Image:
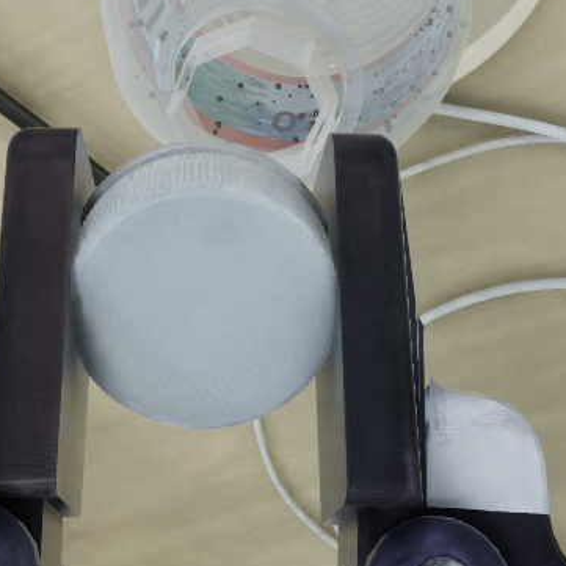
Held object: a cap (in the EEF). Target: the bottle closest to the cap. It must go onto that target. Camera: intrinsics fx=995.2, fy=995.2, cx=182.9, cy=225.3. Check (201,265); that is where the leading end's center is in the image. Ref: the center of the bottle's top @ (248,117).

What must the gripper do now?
Tilt the cap's tail end 7 degrees left and 11 degrees away from the camera, pivoting on its leading end. Move the cap 2.4 mm toward the camera. Then slide it straight on.

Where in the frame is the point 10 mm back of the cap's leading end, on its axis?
(202,305)

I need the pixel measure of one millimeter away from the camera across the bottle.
6.7

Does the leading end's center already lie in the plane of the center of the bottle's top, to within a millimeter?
no

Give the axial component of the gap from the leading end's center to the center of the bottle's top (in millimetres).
34.6

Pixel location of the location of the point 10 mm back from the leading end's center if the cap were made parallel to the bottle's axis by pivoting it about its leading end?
(185,317)

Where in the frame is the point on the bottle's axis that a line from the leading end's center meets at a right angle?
(206,247)

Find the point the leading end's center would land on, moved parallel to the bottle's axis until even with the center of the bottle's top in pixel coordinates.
(244,132)
